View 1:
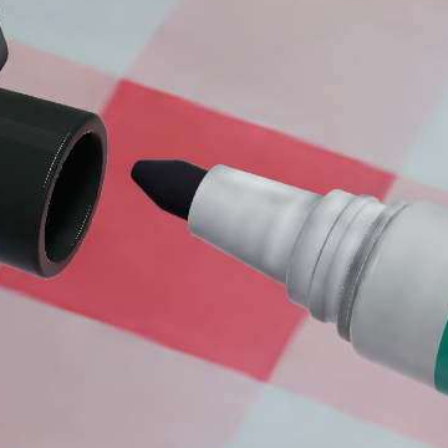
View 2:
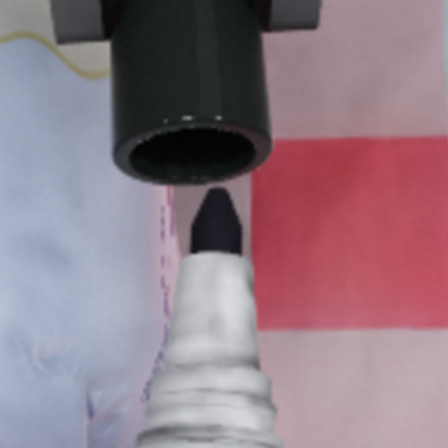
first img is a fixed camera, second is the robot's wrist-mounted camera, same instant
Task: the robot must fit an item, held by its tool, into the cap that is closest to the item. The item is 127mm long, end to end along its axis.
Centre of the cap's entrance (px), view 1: (73, 197)
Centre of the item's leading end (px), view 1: (134, 168)
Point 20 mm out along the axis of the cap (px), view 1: (268, 258)
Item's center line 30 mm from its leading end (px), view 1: (420, 290)
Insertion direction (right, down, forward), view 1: [-0.91, -0.28, 0.32]
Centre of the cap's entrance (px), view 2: (192, 155)
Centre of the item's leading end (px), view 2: (218, 189)
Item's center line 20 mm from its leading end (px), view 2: (211, 388)
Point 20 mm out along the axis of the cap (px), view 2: (203, 344)
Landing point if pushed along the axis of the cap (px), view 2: (214, 136)
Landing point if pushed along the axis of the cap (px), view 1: (80, 151)

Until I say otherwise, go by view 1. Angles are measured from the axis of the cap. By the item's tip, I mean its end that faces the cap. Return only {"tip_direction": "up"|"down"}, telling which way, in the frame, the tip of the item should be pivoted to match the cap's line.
{"tip_direction": "down"}

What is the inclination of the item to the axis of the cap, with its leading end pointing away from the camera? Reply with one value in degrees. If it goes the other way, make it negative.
1

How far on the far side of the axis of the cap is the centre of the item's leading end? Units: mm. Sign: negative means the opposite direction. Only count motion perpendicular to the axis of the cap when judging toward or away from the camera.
-2.1

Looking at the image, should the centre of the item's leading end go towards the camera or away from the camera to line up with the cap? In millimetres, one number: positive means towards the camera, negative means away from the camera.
-2.1

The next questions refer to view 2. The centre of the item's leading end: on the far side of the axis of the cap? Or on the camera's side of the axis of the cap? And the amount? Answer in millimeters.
Camera's side, 4.1 mm
